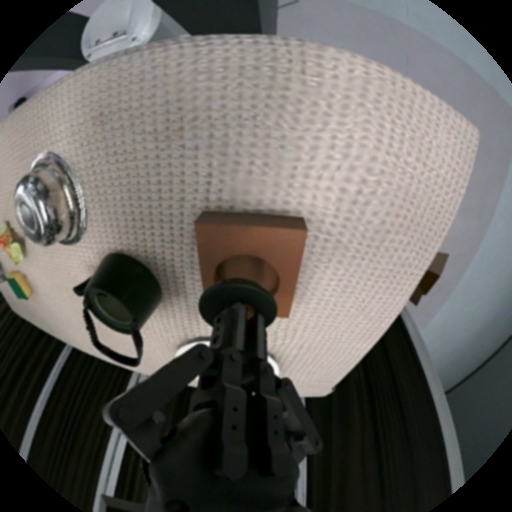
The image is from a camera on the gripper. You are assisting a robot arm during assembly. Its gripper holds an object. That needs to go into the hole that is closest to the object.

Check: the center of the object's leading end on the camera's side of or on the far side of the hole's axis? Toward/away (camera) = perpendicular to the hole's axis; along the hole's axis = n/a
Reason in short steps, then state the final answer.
Leading end at (238, 300), hole at (246, 282)
Gap along the axis ≈ 29.0 mm
Pushed straight in, it lands at (242, 277)
Its miss has a component of 4.9 px towards the camera
Scale that way ≈ 0.84 px/mm
Offset = 4.9 / 0.84 = 5.8 mm
Final answer: Camera's side
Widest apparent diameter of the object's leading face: 61 px
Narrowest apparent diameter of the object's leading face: 42 px
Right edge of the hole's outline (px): (278, 287)
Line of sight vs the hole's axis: 42°
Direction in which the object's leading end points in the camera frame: [0.00, -0.57, 0.82]
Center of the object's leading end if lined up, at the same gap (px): (242, 306)
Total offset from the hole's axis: 6.9 mm
